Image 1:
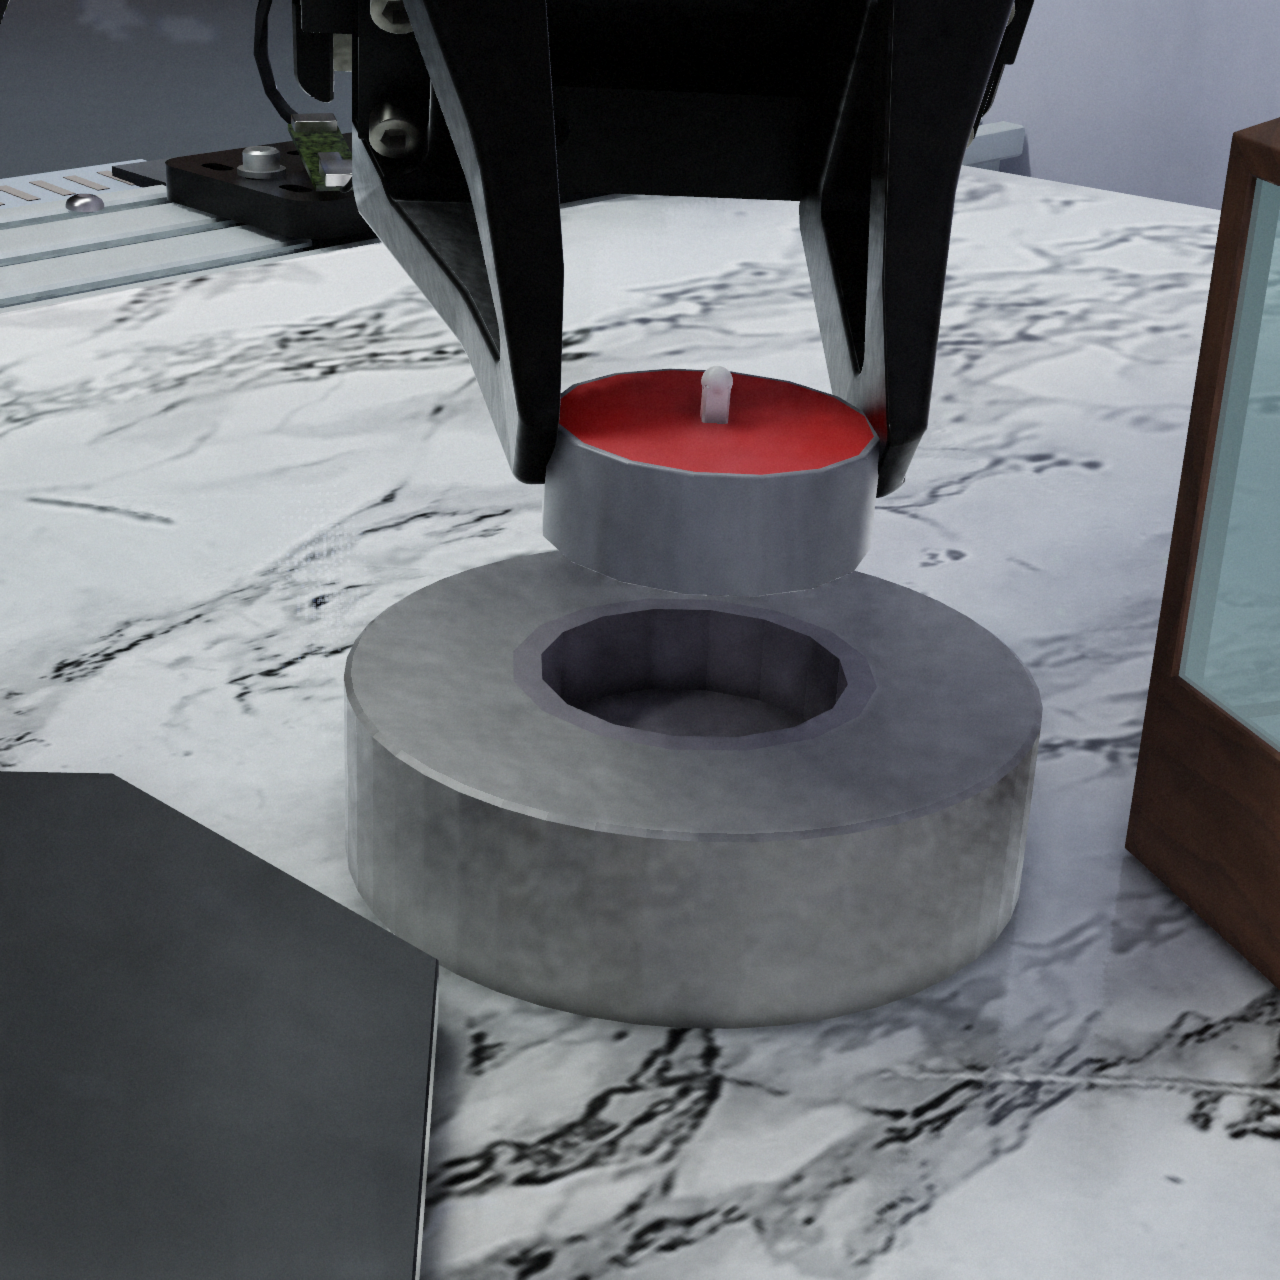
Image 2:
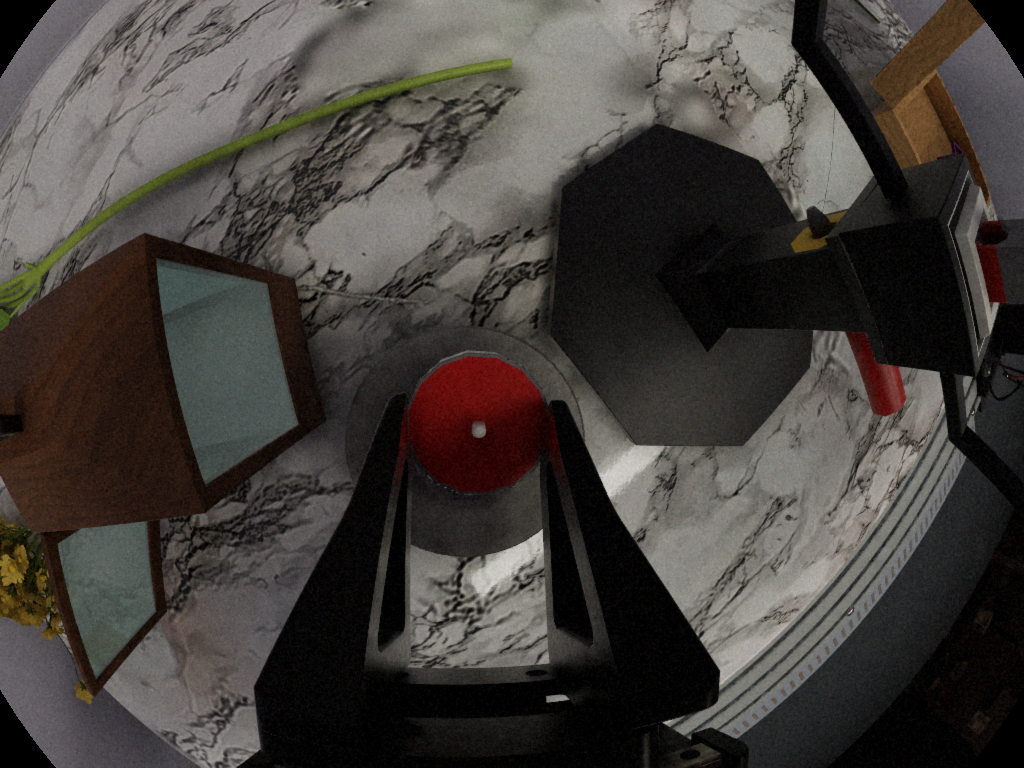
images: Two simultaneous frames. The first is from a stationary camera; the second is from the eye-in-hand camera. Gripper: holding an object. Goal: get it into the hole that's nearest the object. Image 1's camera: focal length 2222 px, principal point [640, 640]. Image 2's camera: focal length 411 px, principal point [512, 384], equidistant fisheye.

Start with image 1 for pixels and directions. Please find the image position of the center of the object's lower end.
[704, 532]

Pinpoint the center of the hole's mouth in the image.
[693, 669]

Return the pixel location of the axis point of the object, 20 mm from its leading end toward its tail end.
[718, 368]

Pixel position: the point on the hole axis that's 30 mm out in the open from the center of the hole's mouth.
[706, 448]

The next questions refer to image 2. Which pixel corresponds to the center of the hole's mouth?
[465, 450]

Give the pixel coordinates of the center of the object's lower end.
[476, 416]

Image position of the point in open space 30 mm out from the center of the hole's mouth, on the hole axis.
[468, 479]

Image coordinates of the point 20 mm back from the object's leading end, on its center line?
[479, 432]

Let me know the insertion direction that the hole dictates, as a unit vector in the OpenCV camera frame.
[-0.14, -0.13, 0.98]

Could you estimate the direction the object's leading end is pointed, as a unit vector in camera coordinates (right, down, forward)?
[-0.12, -0.12, 0.99]

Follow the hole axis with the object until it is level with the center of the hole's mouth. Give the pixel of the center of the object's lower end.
[472, 401]

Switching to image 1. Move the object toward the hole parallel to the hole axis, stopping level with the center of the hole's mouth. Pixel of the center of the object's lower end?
[692, 731]

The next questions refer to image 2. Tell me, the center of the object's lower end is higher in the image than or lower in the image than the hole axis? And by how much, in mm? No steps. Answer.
Higher, 18.1 mm

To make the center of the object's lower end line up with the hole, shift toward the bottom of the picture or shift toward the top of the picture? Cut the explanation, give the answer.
Down

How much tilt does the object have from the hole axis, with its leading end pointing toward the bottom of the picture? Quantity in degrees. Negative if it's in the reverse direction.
1

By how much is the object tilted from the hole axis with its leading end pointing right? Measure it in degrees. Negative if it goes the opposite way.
1
